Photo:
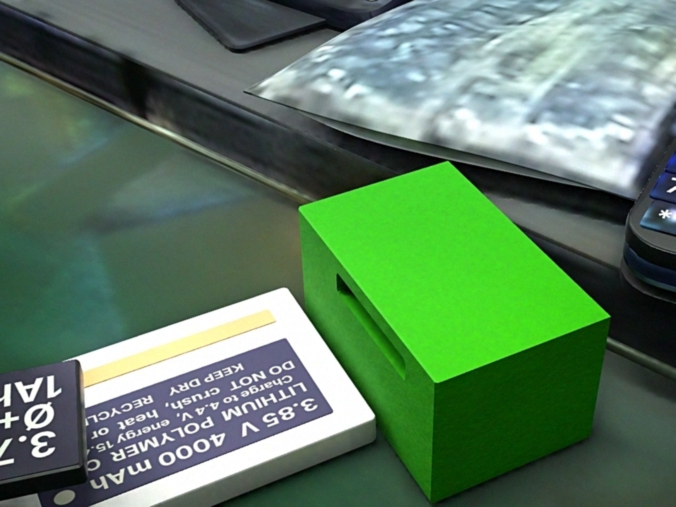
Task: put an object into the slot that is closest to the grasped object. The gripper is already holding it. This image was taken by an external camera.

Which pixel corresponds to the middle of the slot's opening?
(369, 324)
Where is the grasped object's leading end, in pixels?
(83, 416)
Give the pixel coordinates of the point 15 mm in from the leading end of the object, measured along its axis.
(9, 431)
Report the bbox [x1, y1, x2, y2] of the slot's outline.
[336, 271, 405, 381]
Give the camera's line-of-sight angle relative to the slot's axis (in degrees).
71 deg
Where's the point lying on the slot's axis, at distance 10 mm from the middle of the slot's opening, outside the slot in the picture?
(328, 338)
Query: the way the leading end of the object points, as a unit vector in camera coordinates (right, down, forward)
[0.97, -0.18, 0.14]
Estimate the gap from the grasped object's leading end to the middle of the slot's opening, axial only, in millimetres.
64.4 mm
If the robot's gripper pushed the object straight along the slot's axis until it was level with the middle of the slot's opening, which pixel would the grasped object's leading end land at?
(362, 318)
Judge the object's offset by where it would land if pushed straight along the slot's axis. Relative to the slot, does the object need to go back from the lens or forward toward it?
Forward toward the lens, 2.8 mm.
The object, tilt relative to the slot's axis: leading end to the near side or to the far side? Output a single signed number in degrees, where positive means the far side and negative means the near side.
-10
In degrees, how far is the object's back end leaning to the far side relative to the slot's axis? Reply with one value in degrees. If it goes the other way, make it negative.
10
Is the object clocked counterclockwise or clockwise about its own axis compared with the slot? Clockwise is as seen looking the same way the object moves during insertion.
counterclockwise
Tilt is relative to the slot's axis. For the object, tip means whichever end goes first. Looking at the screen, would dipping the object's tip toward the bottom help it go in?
No
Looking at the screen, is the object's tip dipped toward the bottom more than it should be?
Yes
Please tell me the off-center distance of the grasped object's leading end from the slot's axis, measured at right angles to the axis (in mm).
3.3 mm
